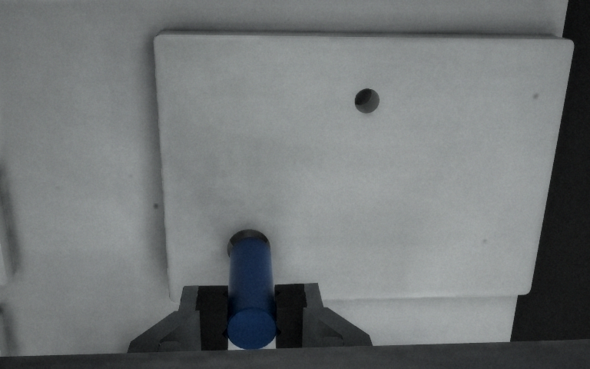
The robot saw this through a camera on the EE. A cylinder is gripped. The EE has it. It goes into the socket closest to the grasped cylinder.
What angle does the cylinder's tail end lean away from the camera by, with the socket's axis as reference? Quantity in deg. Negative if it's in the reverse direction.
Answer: 0

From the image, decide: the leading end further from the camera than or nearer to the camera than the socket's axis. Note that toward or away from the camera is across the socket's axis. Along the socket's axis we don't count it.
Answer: further

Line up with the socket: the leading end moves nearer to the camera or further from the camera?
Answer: nearer
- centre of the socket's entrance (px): (248, 249)
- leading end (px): (250, 254)
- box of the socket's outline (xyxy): [227, 229, 270, 268]
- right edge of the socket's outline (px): (270, 248)
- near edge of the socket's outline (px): (248, 229)
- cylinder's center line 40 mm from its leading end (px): (251, 310)
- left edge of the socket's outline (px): (227, 249)
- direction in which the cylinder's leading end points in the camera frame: [-0.07, -0.35, 0.93]
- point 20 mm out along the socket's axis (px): (248, 273)
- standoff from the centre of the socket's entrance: 1.4 mm
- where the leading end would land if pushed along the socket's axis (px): (250, 253)
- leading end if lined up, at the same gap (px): (248, 250)
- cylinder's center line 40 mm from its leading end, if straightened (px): (250, 310)
